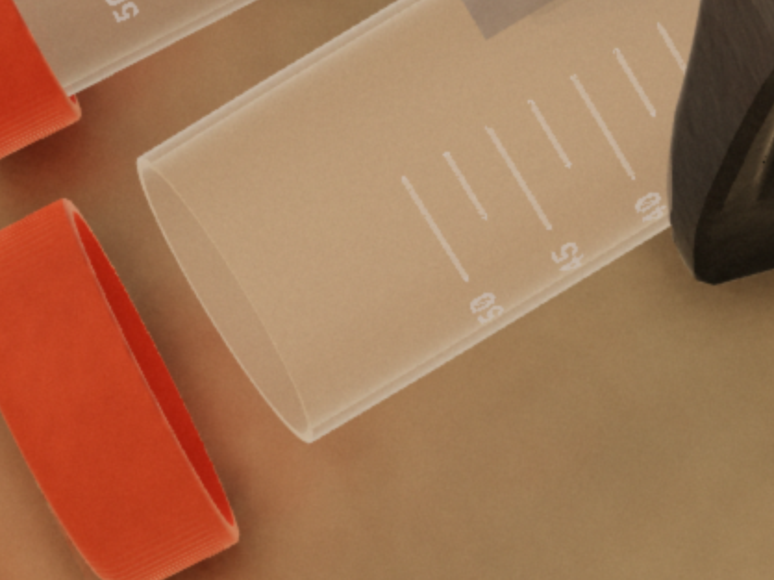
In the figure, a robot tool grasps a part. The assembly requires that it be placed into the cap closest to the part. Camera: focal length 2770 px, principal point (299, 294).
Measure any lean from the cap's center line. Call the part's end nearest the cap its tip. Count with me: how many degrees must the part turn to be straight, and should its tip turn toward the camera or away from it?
6 degrees, toward the camera.
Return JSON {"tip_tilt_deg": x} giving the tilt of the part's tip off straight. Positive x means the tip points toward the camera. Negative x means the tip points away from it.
{"tip_tilt_deg": -6}
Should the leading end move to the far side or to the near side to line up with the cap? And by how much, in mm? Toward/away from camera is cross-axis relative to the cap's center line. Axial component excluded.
Can't tell exactly from this view: somewhere between 0.0 mm and 12.0 mm to the far side. A closer look or another angle would help.
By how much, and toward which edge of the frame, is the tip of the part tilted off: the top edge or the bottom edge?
4° toward the bottom edge
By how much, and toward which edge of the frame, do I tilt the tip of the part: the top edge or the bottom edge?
4° toward the top edge
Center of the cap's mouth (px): (153, 368)
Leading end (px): (225, 299)
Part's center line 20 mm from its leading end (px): (417, 184)
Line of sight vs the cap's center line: 86°
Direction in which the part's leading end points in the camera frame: [-0.85, 0.51, 0.11]
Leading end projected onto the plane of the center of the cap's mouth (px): (138, 343)
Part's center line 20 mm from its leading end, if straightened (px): (425, 198)
